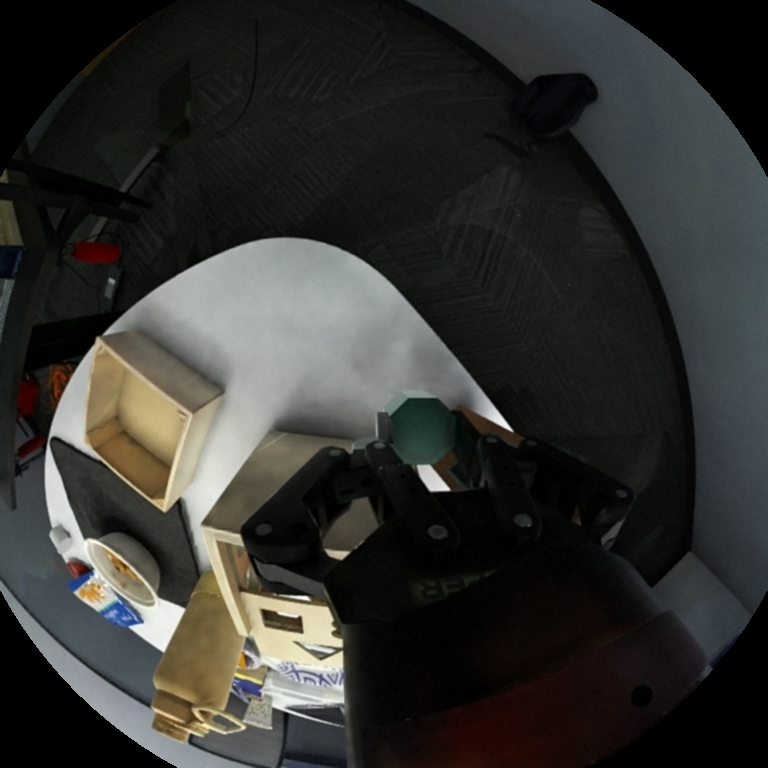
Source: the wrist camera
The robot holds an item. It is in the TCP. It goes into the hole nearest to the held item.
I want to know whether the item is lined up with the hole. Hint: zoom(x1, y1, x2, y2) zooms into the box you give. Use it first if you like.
zoom(370, 350, 590, 570)
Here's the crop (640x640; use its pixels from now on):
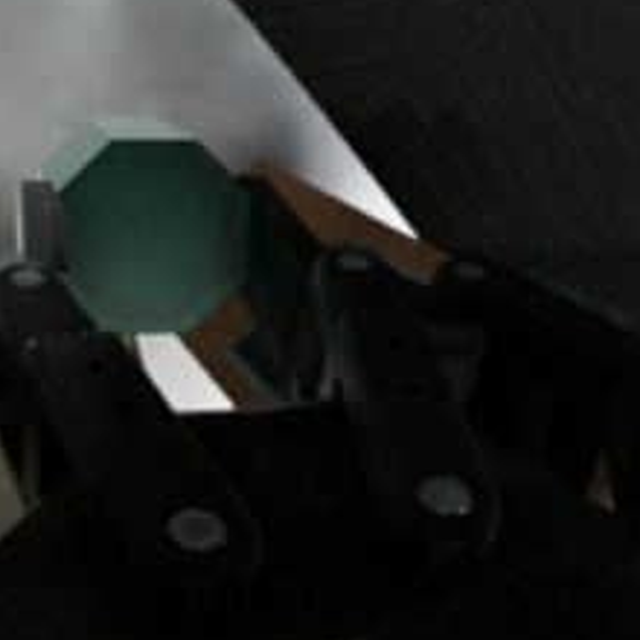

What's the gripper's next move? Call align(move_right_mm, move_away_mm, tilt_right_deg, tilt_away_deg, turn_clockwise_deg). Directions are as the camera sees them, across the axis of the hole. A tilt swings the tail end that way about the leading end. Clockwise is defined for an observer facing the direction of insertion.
align(16.4, -3.3, 6, -7, -3)

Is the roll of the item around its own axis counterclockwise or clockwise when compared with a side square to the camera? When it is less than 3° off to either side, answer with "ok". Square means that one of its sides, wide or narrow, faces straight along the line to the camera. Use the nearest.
ok
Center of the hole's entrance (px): [330, 326]
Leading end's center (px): [196, 275]
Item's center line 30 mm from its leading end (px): [99, 177]
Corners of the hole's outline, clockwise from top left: [230, 347], [349, 243], [445, 300], [305, 427]
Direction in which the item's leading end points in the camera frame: [0.69, 0.71, 0.11]
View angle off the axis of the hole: 54°
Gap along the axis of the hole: 29.8 mm
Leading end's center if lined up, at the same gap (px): [263, 233]
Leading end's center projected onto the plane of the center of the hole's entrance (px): [267, 364]
